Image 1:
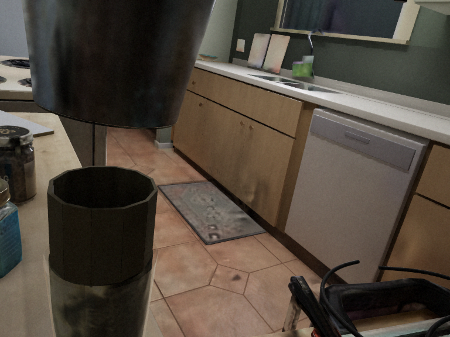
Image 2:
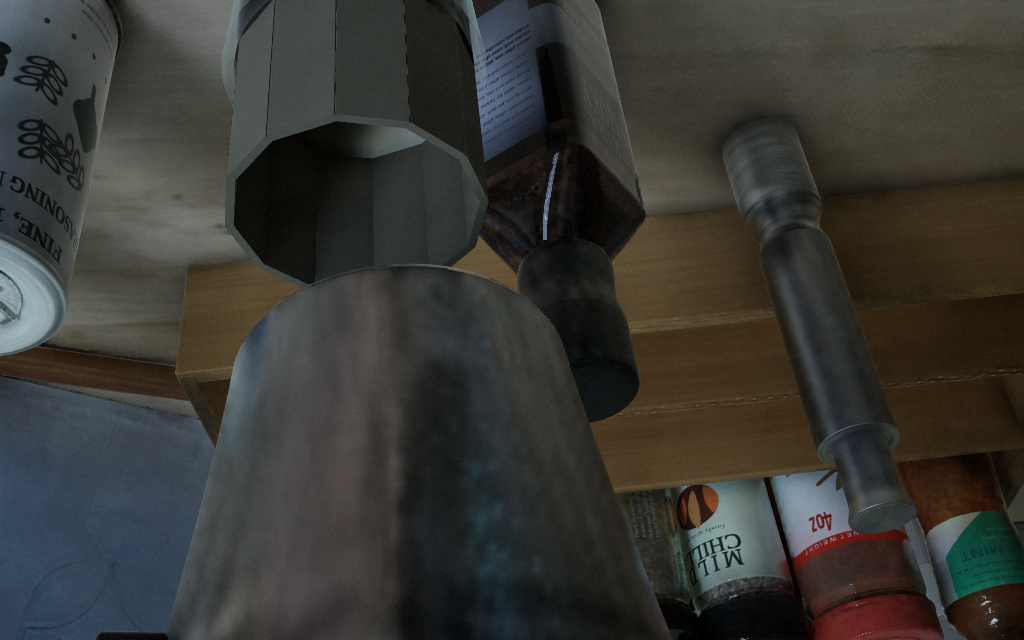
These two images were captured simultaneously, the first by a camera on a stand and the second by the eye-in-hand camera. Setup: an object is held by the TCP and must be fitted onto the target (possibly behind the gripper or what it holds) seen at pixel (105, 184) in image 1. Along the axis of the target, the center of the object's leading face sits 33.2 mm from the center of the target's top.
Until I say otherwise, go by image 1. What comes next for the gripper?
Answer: Swing the object's back end 4.4° left, pivoting on its leading end. Move the object 1.1 mm left and 6.1 mm to the far side. Then slide it straight on.
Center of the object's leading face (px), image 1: (110, 109)
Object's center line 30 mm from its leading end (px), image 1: (120, 21)
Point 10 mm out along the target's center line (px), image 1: (105, 162)
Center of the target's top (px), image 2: (357, 214)
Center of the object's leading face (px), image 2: (402, 381)
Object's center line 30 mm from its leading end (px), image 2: (410, 564)
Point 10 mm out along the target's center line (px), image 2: (357, 260)
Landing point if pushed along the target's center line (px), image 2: (395, 214)
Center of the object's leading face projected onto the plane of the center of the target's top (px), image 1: (107, 191)
